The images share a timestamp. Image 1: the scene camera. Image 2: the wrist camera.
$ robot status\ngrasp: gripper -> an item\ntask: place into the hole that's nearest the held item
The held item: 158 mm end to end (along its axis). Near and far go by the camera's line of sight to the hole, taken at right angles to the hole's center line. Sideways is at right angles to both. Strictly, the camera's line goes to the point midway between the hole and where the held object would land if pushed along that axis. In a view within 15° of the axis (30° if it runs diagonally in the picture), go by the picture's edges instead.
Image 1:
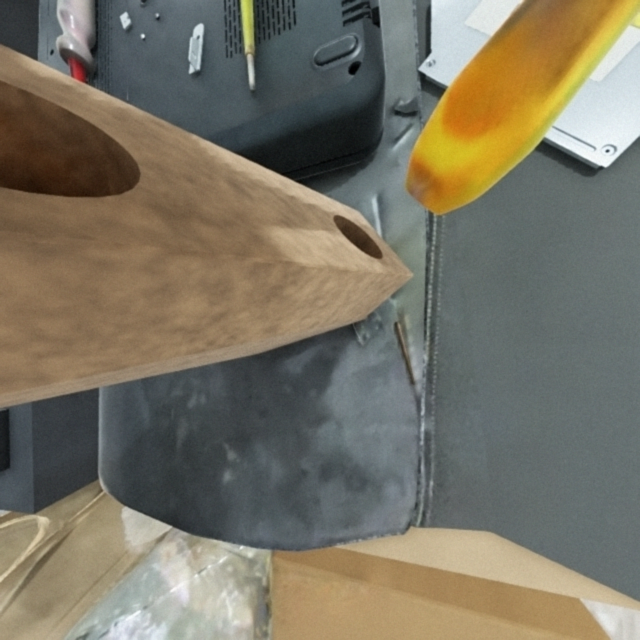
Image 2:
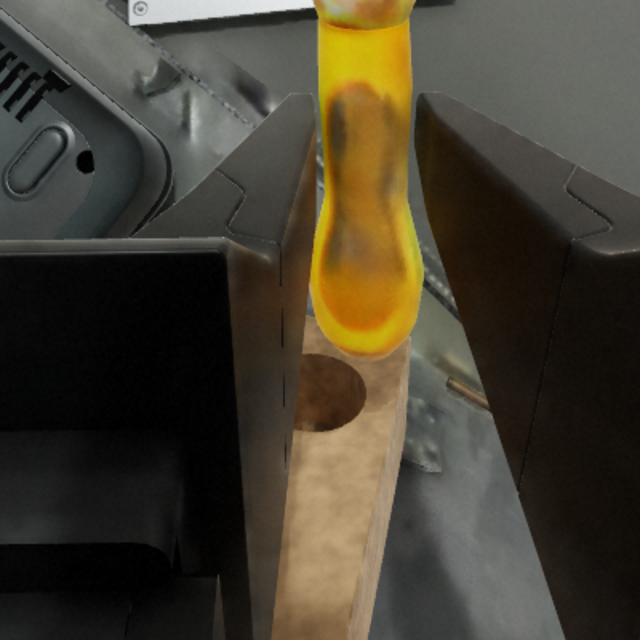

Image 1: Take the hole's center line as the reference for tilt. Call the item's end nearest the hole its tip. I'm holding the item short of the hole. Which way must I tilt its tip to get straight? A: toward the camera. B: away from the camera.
A

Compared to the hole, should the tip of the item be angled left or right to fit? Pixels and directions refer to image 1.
Left.

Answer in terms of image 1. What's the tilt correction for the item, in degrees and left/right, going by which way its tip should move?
3° left

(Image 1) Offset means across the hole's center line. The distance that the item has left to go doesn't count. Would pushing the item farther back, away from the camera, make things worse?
No

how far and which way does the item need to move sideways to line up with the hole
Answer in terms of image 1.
8 mm left

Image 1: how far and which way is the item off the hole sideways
8 mm right
